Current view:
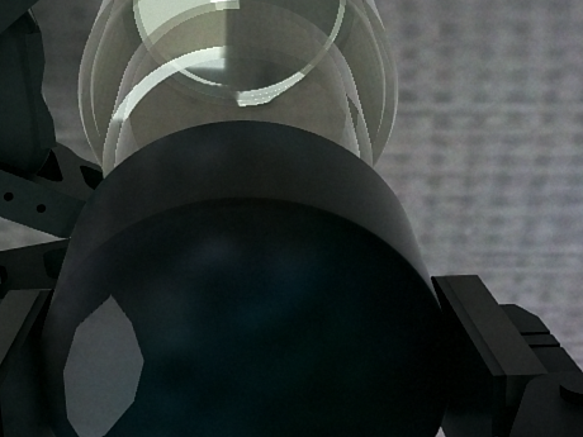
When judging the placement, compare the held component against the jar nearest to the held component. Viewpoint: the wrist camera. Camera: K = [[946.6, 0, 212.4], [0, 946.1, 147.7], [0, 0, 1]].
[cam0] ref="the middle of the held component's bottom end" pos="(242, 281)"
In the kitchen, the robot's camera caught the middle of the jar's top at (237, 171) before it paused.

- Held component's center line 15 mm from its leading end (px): (243, 333)
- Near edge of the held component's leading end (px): (242, 119)
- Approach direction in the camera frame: [0.02, -0.47, 0.88]
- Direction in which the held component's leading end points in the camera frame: [0.02, -0.41, 0.91]
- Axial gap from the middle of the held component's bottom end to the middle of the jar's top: 37.7 mm
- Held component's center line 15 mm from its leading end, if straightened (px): (242, 338)
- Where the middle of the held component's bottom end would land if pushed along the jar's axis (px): (241, 173)
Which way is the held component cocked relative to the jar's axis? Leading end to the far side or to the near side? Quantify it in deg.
4° to the far side
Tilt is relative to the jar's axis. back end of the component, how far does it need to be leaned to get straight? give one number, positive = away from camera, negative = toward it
+4°
